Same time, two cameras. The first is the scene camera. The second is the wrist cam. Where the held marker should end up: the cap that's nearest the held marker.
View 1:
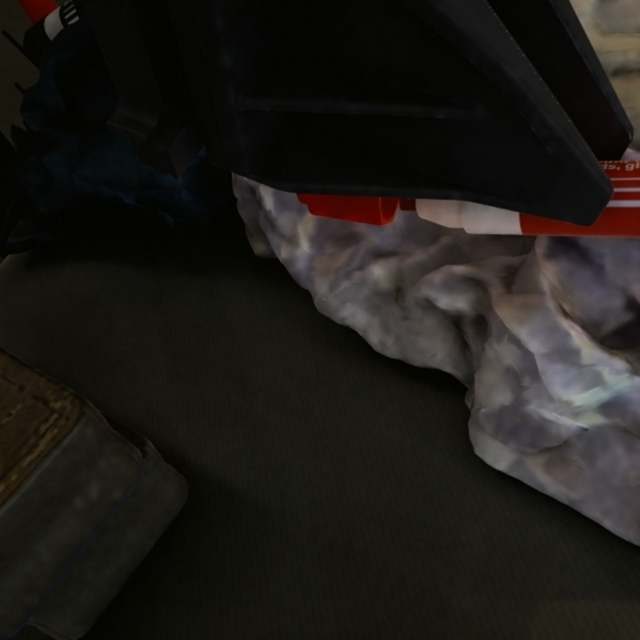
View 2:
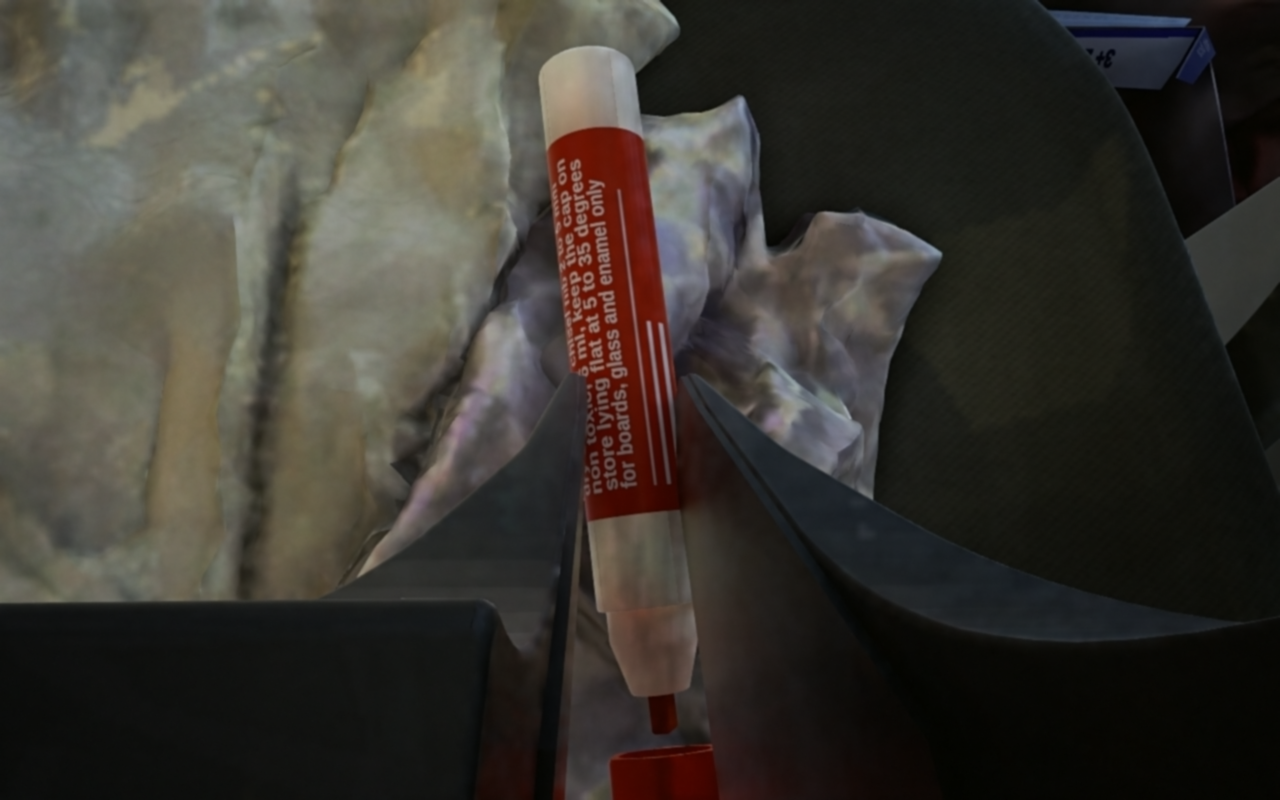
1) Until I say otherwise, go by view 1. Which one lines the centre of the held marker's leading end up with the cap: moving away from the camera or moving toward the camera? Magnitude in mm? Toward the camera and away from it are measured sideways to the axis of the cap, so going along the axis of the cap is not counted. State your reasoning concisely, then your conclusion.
View 1: leading end at (400, 200), cap at (390, 194)
View 2: leading end at (665, 731), cap at (665, 752)
Let g be the gap along the axis, d the offset away from view 1's camera, and s the offset downward in view 1
s ≈ 1.4 mm
In view 1 it looks 2.9 mm out along the axis: 0.94 g + 0.34 d = 2.9
In view 2 it looks 0.3 mm across the axis (right is positive): -0.75 d + 0.67 s = 0.3
Solving: g = 2.8 mm, d = 0.9 mm
Answer: toward, 0.9 mm
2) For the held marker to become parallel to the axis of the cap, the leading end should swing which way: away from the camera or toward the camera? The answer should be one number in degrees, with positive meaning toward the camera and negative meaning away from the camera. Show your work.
If it were straight, the held marker would be seen about 71° from end-on
It's seen about 67° from end-on
Its tail end leans 71 - 67 = 4° toward the camera, so its leading end points away from the camera
Answer: 4
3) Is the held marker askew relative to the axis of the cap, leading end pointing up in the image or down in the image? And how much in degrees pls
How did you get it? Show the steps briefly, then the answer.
Leading end at (400, 200)
50 mm back along its center line: (603, 199)
If it were straight, that would be at (600, 223)
The difference has a component of 24.6 px up in the image
At about 4.44 px/mm, that's 24.6 / 4.44 = 5.5 mm
Its tail end leans asin(5.5 / 50) = 6° that way, so its leading end points down in the image
Answer: down, 6°
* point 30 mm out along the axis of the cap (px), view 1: (503, 206)
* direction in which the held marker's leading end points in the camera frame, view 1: [-0.86, -0.09, 0.49]
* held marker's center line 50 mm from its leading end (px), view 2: (627, 412)
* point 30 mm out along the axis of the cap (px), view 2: (645, 552)
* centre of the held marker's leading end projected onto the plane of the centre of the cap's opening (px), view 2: (667, 750)
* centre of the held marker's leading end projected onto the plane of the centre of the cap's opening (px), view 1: (390, 199)
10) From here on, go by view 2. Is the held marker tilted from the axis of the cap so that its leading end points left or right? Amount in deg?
right, 1°
